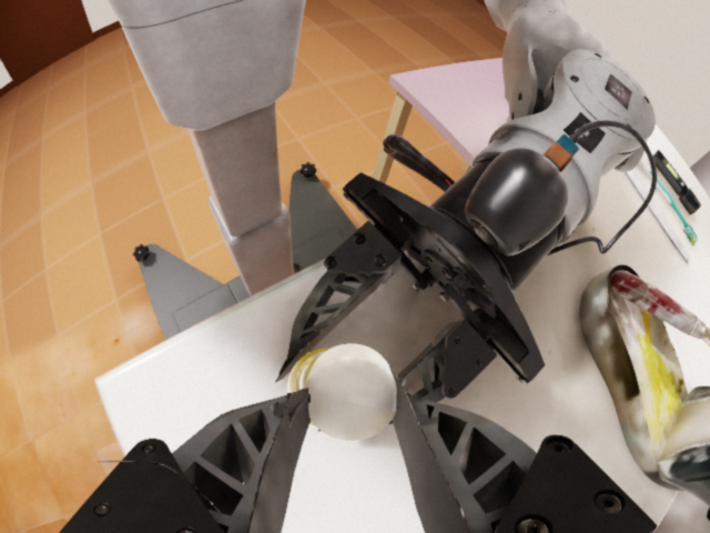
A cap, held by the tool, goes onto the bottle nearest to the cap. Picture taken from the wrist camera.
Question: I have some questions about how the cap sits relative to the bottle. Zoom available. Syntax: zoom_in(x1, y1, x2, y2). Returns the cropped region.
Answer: zoom_in(240, 320, 410, 490)
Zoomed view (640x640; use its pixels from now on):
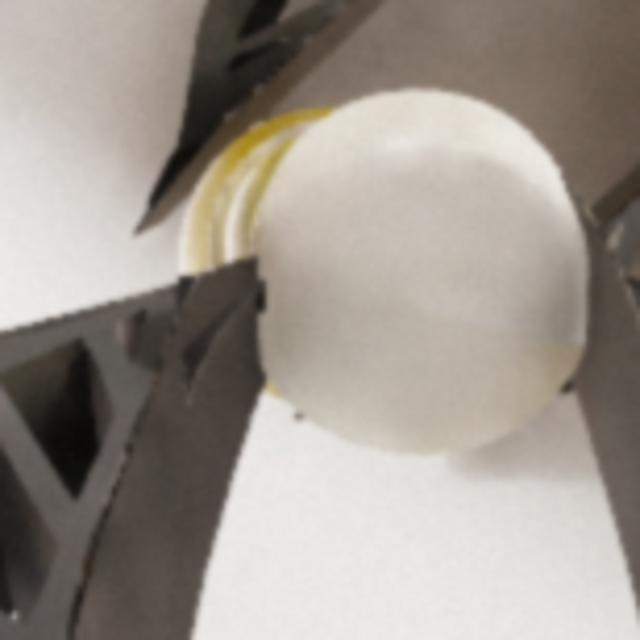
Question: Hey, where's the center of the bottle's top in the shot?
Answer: (358, 248)
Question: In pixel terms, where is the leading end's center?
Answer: (416, 242)
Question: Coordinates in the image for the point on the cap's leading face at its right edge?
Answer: (574, 246)
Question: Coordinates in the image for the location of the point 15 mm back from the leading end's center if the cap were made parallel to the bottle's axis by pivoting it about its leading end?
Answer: (437, 232)
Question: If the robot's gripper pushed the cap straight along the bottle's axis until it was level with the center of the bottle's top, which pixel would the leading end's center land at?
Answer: (402, 248)
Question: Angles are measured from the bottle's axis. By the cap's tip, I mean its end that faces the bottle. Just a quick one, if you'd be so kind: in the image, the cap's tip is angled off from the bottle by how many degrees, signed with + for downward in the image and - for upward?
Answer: -24°
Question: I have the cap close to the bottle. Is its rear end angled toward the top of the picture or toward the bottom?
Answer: Bottom
